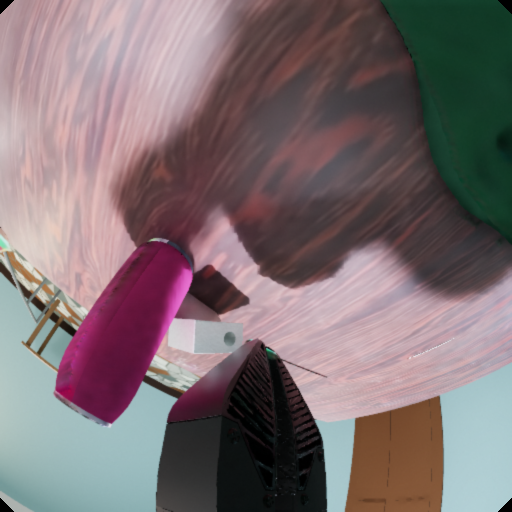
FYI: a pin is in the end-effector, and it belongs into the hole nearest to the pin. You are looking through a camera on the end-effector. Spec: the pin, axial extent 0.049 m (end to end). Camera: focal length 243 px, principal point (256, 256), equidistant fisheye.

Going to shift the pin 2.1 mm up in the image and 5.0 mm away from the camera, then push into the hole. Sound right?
Not yet. Swing the pin's tail end 11° up in the image and 6° away from the camera, pivoting on its leading end. Then make that move, and slide it straight in.

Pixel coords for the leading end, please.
(249, 345)

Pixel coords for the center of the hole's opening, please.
(229, 339)

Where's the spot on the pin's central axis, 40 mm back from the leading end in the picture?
(308, 370)

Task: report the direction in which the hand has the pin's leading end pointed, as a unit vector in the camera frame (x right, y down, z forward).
[-0.58, 0.03, 0.81]

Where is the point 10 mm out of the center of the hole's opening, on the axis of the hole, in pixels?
(240, 340)

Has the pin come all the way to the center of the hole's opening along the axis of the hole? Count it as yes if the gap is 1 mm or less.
No

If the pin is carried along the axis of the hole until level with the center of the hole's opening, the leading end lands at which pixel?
(222, 341)
